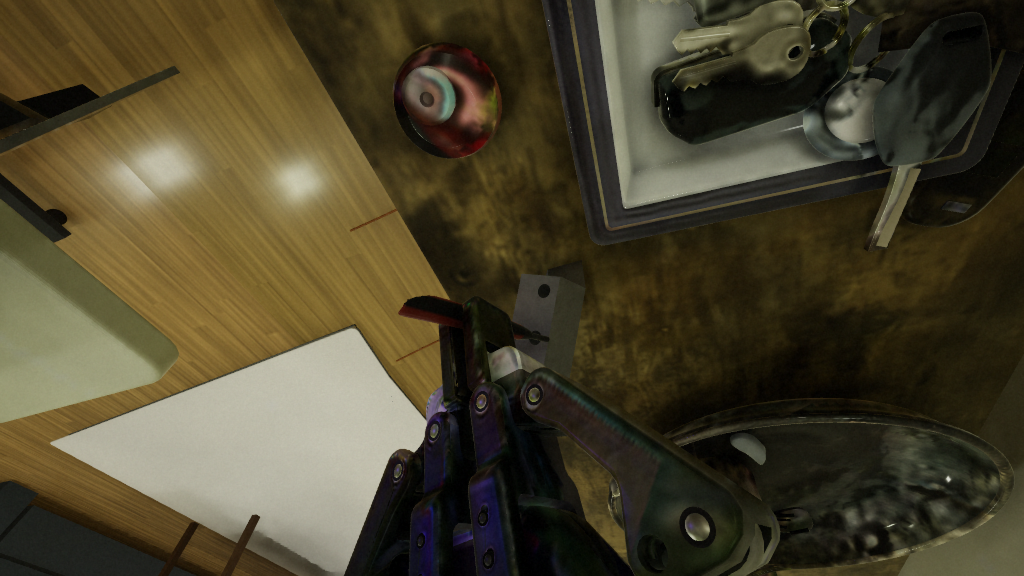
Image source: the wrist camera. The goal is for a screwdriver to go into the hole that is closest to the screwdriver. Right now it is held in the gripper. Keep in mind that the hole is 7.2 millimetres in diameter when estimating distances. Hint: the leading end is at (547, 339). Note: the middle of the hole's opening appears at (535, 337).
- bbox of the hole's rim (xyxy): [529, 330, 541, 345]
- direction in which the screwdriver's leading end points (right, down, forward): [0.58, 0.22, 0.78]
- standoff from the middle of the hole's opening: 0.0 mm
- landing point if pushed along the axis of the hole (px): (547, 339)
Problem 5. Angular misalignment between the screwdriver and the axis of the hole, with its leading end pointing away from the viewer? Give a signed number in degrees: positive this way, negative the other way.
0.3
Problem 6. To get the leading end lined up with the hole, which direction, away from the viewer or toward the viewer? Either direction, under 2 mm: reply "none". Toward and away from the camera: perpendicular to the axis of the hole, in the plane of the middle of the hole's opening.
away
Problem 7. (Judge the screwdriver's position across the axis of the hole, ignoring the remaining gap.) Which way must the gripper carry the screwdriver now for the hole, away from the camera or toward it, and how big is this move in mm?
Away from the camera, 7.0 mm.
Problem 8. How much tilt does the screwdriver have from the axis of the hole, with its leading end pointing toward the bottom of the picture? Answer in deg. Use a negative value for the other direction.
0.6
